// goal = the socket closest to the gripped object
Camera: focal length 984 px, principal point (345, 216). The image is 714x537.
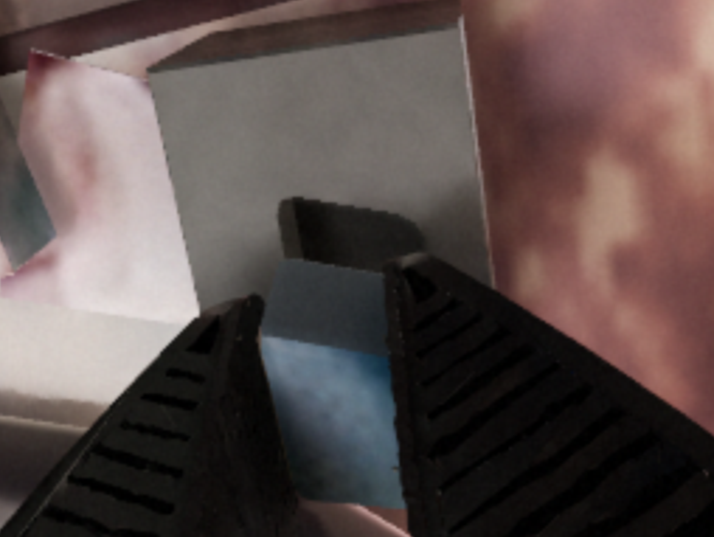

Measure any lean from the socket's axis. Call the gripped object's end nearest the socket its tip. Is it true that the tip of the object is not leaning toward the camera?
No
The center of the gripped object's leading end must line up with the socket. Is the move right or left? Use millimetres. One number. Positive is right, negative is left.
0
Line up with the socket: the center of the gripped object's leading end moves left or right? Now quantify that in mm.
0 mm
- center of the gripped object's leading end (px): (355, 335)
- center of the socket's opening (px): (364, 295)
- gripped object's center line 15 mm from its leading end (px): (344, 424)
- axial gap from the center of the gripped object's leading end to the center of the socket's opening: 11 mm
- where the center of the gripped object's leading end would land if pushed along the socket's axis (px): (364, 295)
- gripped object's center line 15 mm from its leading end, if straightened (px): (338, 407)
